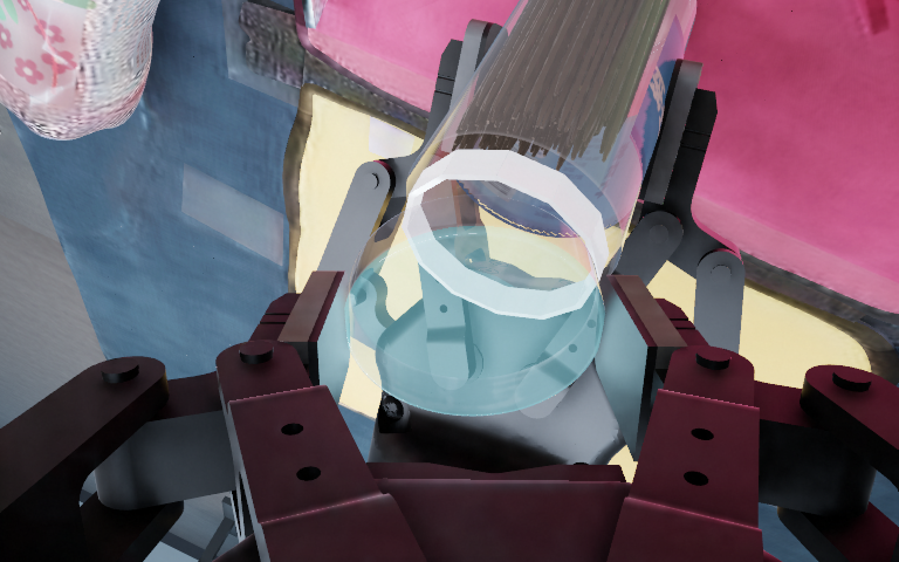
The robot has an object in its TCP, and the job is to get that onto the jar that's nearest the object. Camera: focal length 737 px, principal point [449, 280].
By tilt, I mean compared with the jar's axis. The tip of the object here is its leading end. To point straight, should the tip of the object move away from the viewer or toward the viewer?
toward

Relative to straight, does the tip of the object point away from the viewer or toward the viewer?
away

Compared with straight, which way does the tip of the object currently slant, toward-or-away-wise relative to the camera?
Away from the camera

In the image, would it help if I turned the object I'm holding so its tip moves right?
Yes

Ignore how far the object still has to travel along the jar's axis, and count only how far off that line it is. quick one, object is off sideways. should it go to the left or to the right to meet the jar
to the right
